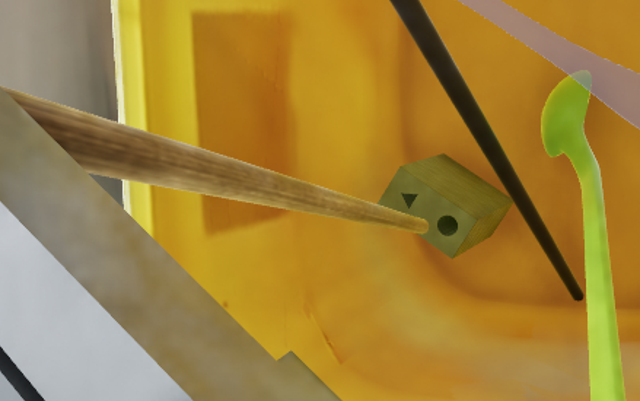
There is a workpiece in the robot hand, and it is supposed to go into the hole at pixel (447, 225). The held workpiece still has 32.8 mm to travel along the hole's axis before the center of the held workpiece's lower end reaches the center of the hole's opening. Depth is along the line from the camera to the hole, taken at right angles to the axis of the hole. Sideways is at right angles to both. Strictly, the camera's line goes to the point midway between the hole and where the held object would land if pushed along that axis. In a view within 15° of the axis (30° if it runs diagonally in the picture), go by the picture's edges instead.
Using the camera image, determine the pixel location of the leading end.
x=423, y=226
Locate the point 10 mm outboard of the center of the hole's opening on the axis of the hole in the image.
x=435, y=231
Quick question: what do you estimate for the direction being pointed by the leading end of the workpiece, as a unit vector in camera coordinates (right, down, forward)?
[0.42, 0.13, 0.90]
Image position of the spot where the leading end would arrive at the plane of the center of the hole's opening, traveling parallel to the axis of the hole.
x=462, y=208
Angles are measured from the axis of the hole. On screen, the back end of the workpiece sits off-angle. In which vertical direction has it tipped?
Up
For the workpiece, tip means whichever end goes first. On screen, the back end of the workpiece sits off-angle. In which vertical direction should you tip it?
Down
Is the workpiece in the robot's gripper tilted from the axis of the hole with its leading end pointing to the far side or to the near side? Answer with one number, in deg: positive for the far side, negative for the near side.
9.3
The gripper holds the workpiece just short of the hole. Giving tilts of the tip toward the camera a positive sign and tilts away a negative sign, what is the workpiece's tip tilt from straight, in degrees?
-9.3°
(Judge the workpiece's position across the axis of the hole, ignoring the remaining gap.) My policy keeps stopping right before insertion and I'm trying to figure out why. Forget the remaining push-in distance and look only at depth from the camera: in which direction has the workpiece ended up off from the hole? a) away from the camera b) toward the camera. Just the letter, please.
b
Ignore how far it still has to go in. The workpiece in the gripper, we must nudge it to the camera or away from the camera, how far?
Away from the camera, 5.9 mm.
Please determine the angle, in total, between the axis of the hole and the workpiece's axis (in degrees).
12.9°
